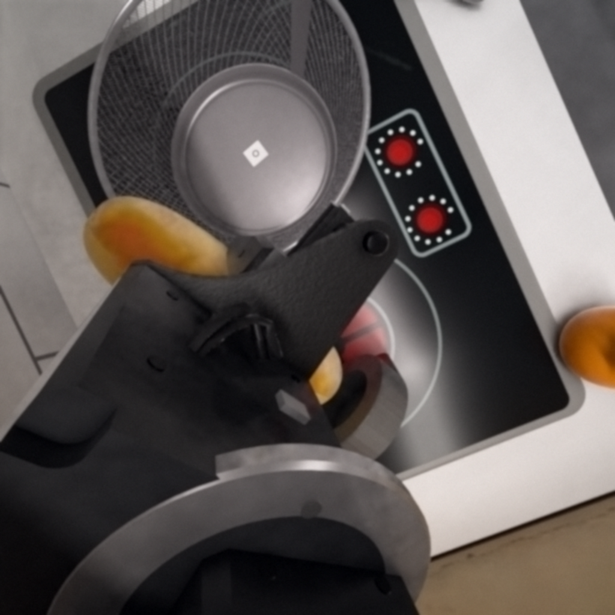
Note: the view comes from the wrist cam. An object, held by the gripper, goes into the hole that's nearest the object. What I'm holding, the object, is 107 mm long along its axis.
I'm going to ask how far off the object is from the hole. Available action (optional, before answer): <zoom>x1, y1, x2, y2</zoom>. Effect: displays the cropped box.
<zoom>80, 200, 390, 510</zoom>
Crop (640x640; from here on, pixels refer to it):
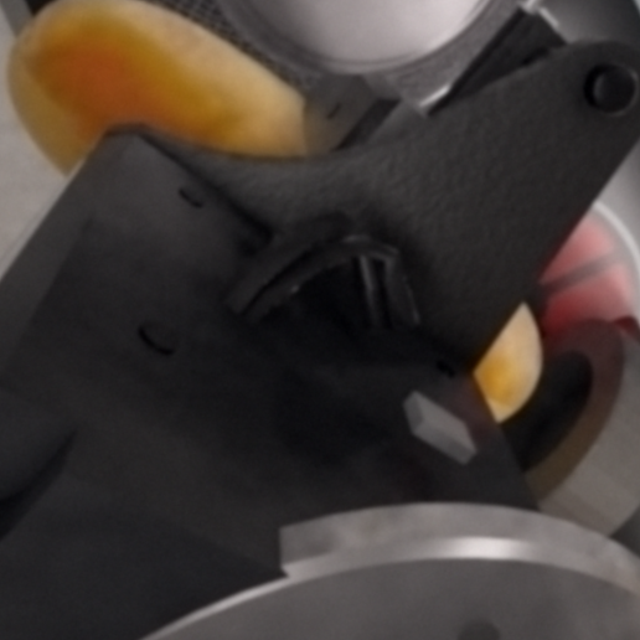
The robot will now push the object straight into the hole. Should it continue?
Yes. It's lined up and straight, so slide it straight in.
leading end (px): (519, 392)
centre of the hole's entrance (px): (539, 410)
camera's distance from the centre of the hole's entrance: 15.8 cm
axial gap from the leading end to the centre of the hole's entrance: 6.1 mm
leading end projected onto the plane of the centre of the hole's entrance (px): (541, 409)
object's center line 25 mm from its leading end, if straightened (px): (424, 320)
